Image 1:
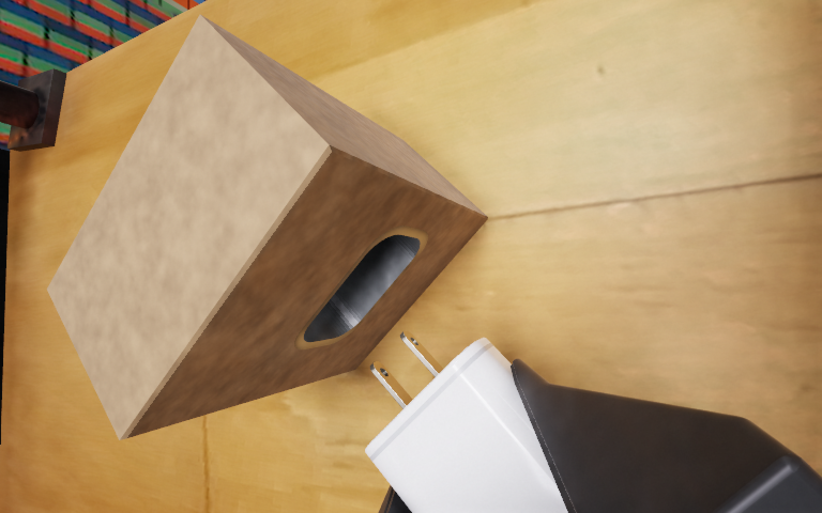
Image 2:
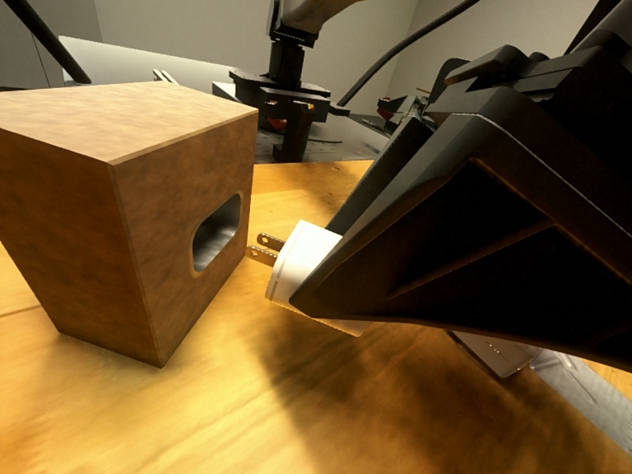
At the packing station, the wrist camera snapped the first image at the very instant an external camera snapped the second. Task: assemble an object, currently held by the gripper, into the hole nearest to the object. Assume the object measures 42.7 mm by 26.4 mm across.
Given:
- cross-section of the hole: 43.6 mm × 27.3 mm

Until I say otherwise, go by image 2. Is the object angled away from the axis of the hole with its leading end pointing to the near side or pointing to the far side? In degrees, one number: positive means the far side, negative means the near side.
-2
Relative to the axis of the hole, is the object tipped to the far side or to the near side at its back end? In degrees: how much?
Far side, 2°
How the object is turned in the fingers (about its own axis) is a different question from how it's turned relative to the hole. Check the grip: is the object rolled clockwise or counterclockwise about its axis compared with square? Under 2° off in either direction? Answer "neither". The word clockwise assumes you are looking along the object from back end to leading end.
neither
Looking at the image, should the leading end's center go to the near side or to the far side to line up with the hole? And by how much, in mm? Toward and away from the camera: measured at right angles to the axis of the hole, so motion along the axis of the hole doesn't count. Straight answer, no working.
Far side, 5 mm
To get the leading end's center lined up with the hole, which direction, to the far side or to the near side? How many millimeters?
Far side, 5 mm
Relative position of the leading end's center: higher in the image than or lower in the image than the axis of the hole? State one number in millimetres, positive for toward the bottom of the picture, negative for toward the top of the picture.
+1
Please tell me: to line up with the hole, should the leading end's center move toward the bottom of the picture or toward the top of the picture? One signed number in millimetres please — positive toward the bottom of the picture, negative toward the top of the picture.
-1
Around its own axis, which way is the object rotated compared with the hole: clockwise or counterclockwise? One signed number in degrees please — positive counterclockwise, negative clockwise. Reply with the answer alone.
-7
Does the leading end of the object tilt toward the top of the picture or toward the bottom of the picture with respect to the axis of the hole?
Up
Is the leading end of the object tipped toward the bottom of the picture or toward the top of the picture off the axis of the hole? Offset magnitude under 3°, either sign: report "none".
Up
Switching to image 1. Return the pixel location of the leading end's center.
(388, 348)
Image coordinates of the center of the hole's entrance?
(363, 290)
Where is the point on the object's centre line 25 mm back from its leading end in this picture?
(449, 417)
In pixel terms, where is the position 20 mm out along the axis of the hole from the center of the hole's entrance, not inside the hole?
(406, 339)
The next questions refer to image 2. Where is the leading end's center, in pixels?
(252, 243)
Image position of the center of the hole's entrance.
(220, 230)
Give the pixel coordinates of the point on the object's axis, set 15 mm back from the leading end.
(282, 255)
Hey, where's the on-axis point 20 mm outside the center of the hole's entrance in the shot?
(258, 243)
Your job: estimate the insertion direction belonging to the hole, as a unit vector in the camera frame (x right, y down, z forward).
[-0.95, -0.31, 0.05]
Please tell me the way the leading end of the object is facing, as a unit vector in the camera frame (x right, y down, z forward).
[-0.93, -0.37, 0.01]
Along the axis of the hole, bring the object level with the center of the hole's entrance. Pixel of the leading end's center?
(214, 230)
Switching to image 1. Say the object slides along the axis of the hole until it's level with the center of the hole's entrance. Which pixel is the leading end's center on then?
(349, 301)
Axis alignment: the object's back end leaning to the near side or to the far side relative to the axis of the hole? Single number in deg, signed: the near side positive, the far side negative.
-4
